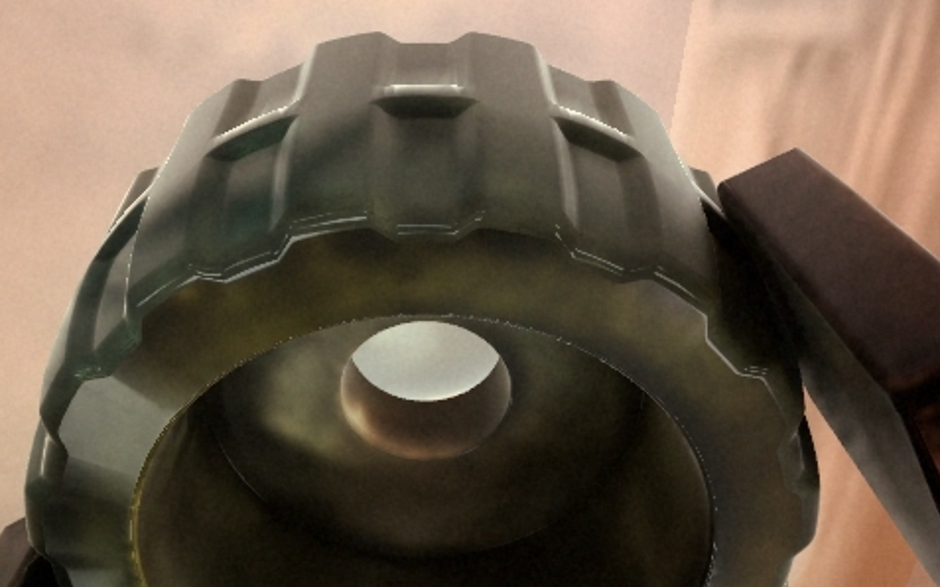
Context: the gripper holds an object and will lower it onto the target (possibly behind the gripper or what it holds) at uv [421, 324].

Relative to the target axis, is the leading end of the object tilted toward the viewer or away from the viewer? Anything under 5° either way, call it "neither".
neither
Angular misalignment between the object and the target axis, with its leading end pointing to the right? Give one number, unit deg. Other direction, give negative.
4
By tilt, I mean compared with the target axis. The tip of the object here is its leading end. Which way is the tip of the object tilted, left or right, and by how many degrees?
Right, 4 degrees
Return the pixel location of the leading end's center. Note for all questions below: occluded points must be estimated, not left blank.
(425, 331)
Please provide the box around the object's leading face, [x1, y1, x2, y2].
[104, 26, 742, 563]
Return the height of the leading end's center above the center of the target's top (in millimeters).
1.9 mm
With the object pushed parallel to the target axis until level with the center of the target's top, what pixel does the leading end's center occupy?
(424, 321)
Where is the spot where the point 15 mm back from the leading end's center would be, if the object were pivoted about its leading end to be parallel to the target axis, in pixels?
(437, 431)
